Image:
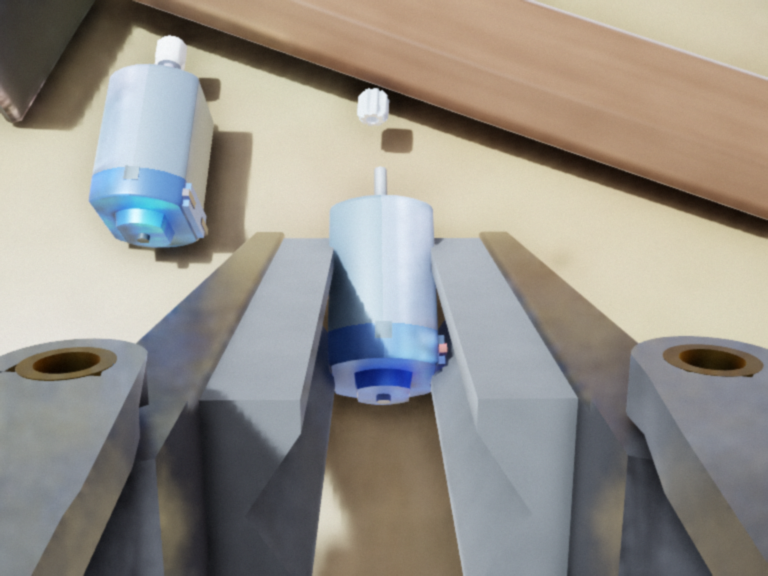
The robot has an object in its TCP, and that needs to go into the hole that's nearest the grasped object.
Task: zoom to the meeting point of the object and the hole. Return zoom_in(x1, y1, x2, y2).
zoom_in(170, 0, 580, 410)
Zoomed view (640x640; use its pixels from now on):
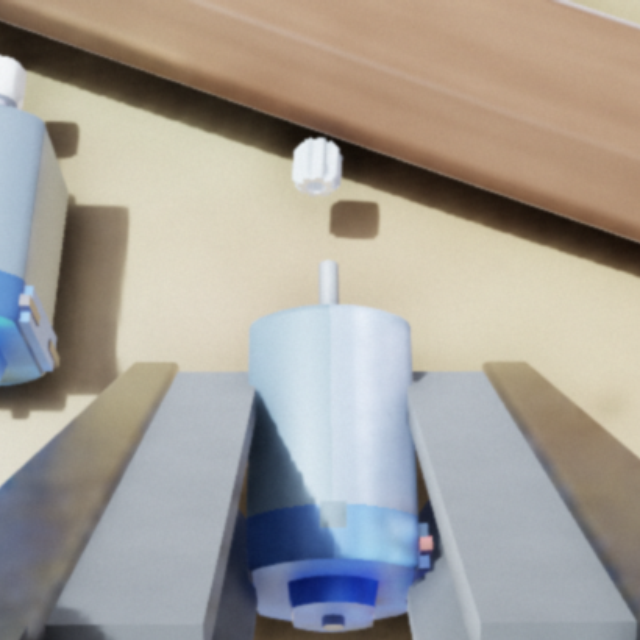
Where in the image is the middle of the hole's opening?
(315, 187)
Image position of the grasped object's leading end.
(328, 263)
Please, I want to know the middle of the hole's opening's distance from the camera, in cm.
14.4 cm
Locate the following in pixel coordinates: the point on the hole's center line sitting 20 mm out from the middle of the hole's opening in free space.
(304, 354)
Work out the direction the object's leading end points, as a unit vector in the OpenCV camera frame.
[-0.01, -0.92, 0.40]
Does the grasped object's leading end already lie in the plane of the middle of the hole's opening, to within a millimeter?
no
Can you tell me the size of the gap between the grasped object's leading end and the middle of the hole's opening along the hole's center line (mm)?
14
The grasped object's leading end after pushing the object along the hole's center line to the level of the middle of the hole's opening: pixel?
(335, 141)
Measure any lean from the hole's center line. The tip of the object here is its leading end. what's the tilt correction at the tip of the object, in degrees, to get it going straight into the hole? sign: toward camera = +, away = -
+2°
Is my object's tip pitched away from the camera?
Yes.
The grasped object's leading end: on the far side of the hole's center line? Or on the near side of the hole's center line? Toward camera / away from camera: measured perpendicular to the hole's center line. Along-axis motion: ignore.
near side
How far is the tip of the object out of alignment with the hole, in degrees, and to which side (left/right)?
4 degrees, left
